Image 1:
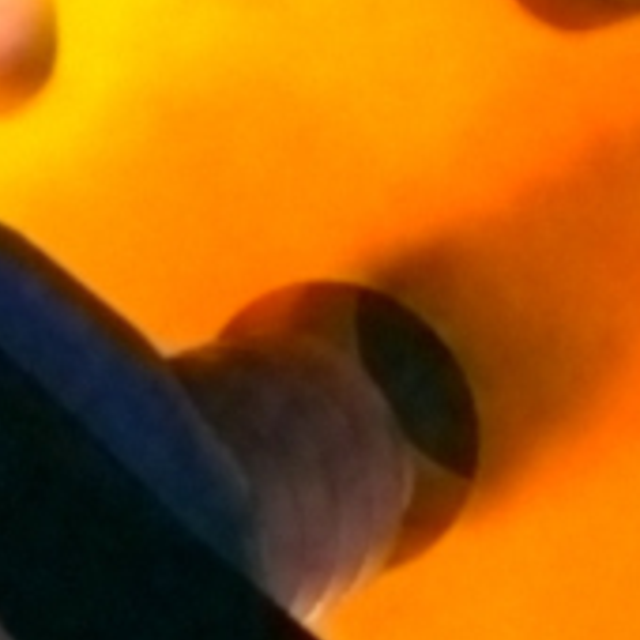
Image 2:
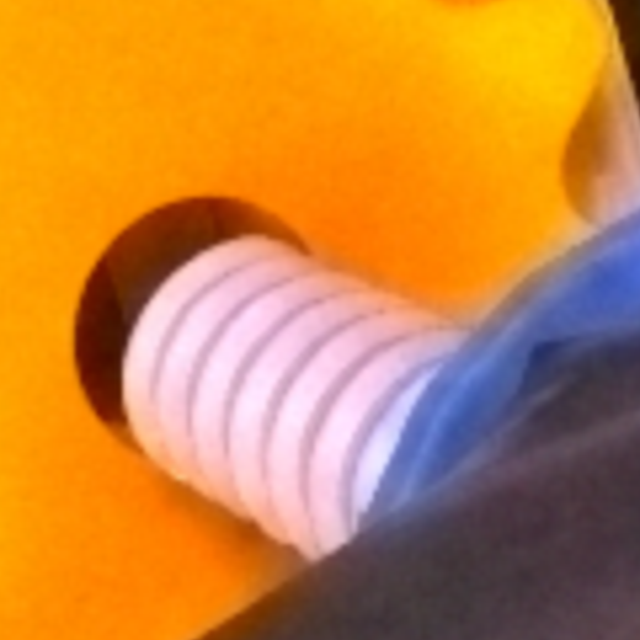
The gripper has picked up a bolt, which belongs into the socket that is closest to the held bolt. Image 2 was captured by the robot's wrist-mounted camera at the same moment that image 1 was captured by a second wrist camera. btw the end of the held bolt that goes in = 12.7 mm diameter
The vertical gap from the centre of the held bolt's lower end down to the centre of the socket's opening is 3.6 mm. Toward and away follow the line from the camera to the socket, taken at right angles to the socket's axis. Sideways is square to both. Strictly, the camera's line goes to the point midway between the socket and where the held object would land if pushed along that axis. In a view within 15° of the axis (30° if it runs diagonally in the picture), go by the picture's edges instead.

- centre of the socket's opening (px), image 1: (333, 427)
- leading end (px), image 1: (298, 448)
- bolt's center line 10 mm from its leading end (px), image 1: (214, 483)
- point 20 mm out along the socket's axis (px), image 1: (144, 527)
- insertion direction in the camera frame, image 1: [0.57, -0.16, 0.81]
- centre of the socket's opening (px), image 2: (204, 330)
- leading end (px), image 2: (225, 342)
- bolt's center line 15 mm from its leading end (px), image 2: (363, 415)
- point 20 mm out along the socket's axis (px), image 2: (357, 416)
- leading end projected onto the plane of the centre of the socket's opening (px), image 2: (199, 329)
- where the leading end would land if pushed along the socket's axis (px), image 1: (330, 431)

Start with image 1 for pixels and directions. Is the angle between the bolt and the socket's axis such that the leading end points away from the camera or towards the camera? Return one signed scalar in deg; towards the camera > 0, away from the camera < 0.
-4.0

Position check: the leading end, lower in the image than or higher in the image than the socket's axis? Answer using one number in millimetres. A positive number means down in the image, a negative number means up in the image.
0.1

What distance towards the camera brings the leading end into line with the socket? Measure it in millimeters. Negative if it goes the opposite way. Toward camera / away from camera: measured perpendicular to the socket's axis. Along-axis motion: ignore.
0.2

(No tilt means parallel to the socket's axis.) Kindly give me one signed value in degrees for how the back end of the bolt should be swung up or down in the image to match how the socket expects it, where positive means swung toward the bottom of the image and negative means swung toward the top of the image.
+2.2°
